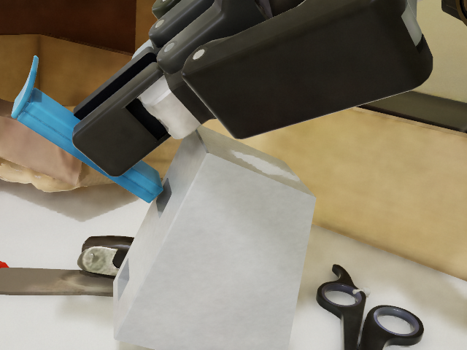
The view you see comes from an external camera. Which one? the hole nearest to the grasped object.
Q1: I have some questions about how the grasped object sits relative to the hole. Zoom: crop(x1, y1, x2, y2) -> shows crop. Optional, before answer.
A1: crop(10, 80, 200, 270)
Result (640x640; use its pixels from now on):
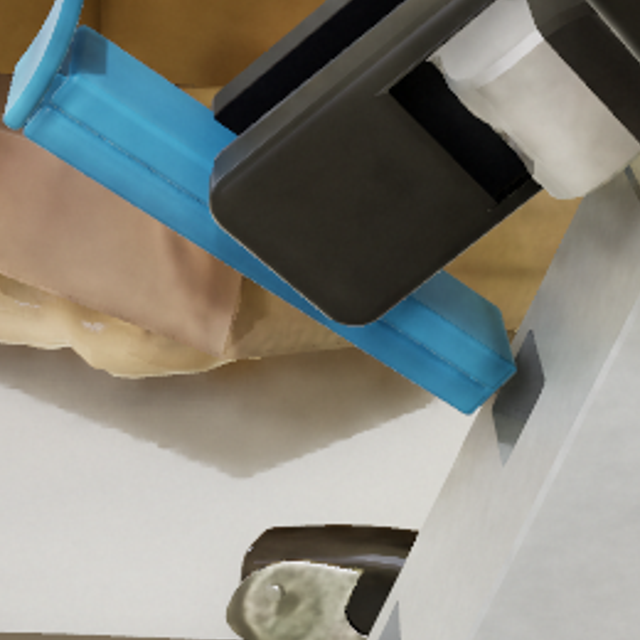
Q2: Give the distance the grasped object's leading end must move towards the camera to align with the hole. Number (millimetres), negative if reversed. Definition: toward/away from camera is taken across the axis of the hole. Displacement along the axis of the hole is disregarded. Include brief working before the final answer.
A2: Leading end at (486, 363), hole at (517, 395)
Gap along the axis ≈ 2.9 mm
Pushed straight in, it lands at (510, 372)
Its miss has a component of 15.0 px further from the camera
Scale that way ≈ 2.23 px/mm
Offset = 15.0 / 2.23 = 6.7 mm
So: 6.7
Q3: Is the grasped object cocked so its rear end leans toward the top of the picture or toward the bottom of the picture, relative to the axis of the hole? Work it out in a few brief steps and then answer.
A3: Leading end at (486, 363)
50 mm back along its center line: (98, 100)
If it were straight, that would be at (33, 194)
The difference has a component of 106.2 px toward the top of the picture
At about 10.13 px/mm, that's 106.2 / 10.13 = 10.5 mm
Its rear end leans asin(10.5 / 50) = 12° that way, so its leading end points toward the bottom of the picture
So: Up
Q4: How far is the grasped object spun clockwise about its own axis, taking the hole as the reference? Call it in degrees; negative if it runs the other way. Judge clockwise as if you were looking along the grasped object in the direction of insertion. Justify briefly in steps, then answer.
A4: Across its leading end, its midline runs from (462, 387) to (511, 338)
Matched to the hole, that would run from (463, 389) to (510, 336)
So it's rolled about 6° clockwise
So: 6
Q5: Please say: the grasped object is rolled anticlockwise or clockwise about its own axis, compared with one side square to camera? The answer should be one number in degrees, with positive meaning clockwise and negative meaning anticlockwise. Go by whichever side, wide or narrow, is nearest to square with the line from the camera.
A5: 22
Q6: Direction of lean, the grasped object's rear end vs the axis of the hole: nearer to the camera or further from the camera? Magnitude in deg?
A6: 14 deg nearer
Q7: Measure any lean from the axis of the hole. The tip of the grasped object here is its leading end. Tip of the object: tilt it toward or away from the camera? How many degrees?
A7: Toward, 14°
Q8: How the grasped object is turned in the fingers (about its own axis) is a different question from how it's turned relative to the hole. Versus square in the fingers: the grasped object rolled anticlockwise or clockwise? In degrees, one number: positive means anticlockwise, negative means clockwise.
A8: 1
